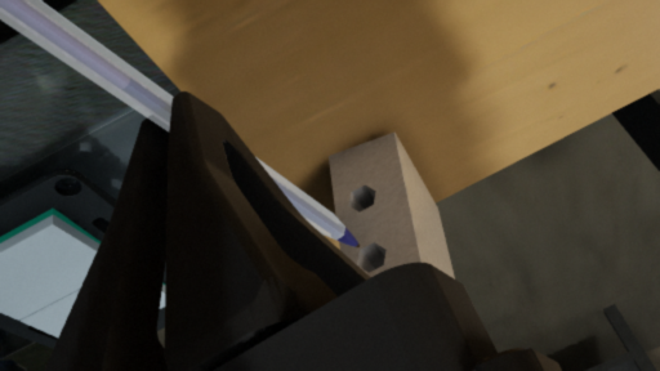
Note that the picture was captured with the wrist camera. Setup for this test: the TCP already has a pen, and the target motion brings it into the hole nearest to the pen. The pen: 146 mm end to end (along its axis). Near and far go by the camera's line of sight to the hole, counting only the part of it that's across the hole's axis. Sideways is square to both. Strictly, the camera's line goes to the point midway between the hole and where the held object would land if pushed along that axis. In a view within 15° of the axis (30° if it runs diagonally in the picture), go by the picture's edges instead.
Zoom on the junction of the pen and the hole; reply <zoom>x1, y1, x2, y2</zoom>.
<zoom>290, 140, 460, 310</zoom>
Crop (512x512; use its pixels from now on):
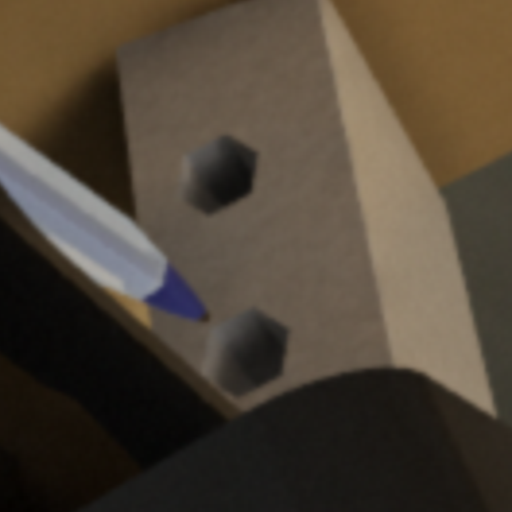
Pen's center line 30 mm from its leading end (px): [52, 210]
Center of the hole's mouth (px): [244, 352]
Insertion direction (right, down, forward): [0.40, 0.53, 0.75]
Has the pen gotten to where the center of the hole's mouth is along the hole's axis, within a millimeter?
No
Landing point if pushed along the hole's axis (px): [257, 380]
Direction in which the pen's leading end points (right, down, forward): [0.53, 0.41, 0.74]
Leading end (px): [207, 318]
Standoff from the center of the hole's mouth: 15.2 mm
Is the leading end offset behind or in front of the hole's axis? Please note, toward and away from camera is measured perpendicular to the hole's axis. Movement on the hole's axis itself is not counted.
In front
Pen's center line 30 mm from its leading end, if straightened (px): [91, 175]
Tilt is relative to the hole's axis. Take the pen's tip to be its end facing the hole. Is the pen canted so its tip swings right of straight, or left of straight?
Right
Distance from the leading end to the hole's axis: 4.1 mm
